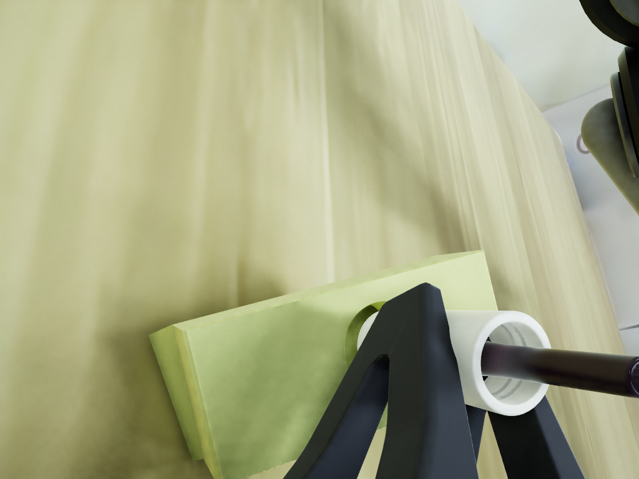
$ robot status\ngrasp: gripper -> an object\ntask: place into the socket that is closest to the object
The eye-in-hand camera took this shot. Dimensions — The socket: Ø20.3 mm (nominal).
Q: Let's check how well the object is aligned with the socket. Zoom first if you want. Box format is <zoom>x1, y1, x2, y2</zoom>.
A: <zoom>280, 179, 580, 479</zoom>
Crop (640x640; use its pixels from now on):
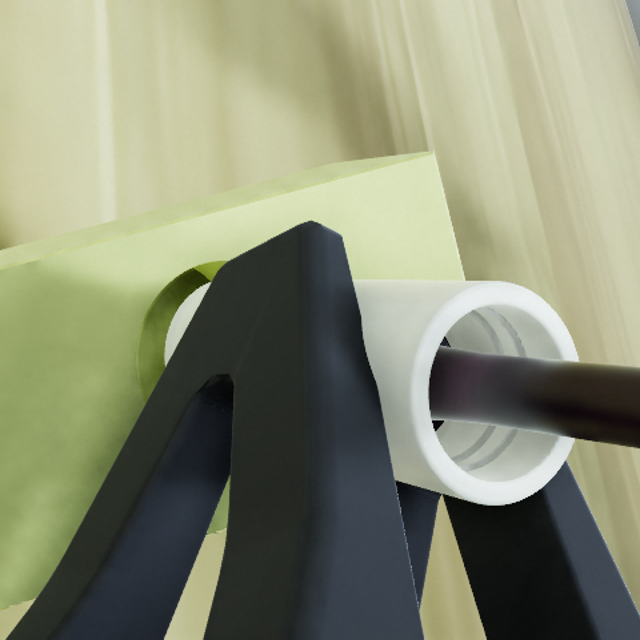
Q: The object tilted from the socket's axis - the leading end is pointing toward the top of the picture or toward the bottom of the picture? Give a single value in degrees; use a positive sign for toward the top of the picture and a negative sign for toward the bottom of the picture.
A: -1
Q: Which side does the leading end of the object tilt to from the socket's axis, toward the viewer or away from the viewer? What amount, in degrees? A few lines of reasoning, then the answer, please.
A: If it were straight, the object would be seen about 25° from end-on
It's seen about 31° from end-on
Its tail end leans 31 - 25 = 6° away from the viewer, so its leading end points toward the viewer
So: Toward, 6°
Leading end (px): [229, 353]
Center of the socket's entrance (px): [226, 357]
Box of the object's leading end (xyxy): [162, 277, 293, 430]
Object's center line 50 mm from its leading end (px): [593, 406]
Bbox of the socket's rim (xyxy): [136, 260, 311, 455]
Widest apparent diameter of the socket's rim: 194 px
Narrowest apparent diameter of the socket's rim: 175 px
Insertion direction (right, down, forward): [-0.32, 0.09, 0.94]
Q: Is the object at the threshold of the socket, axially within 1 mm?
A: Yes
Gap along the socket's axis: 1.0 mm
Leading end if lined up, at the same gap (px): [230, 357]
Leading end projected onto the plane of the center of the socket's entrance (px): [225, 352]
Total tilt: 5°
